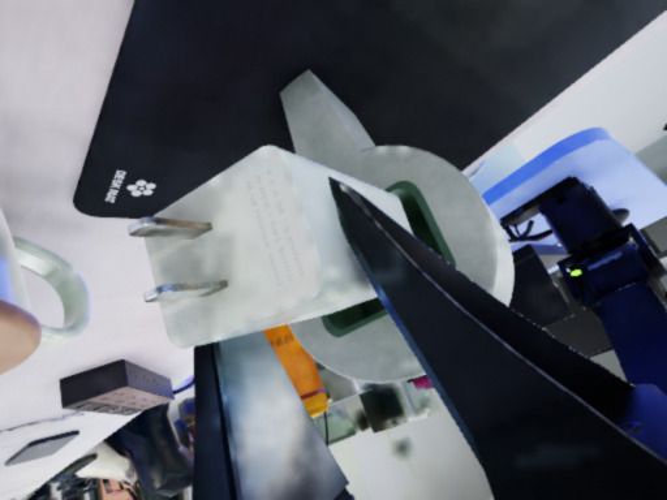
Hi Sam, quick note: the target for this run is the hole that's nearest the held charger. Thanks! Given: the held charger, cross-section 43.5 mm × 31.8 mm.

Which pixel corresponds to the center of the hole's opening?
(369, 259)

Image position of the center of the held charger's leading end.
(357, 255)

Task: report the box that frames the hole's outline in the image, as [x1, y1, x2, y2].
[302, 181, 453, 334]

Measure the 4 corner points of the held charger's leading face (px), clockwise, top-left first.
(294, 237), (397, 187), (431, 277), (320, 317)

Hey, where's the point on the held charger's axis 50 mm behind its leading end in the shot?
(269, 253)

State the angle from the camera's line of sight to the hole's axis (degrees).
26.3 degrees

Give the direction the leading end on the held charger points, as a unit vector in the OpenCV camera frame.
[0.47, 0.02, 0.88]

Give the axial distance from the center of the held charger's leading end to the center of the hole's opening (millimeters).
9 mm

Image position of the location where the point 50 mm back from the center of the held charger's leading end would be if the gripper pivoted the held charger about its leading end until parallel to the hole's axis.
(265, 225)

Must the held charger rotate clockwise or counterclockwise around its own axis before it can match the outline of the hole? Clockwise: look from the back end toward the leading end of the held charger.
Counterclockwise

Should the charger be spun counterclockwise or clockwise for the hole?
Counterclockwise

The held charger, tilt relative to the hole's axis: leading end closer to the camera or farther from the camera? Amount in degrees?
Farther, 4.1 degrees

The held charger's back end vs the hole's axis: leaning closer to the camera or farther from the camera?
Closer

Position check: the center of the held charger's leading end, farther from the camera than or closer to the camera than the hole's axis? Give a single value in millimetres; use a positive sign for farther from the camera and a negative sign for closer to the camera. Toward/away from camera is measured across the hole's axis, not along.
0

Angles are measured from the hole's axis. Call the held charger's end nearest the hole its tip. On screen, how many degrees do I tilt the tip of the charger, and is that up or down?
7.1°, down

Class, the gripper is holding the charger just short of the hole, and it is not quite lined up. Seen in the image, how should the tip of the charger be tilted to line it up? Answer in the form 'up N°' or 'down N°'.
down 7.1°

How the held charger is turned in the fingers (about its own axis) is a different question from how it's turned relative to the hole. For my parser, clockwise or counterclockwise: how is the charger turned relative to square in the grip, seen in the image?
clockwise
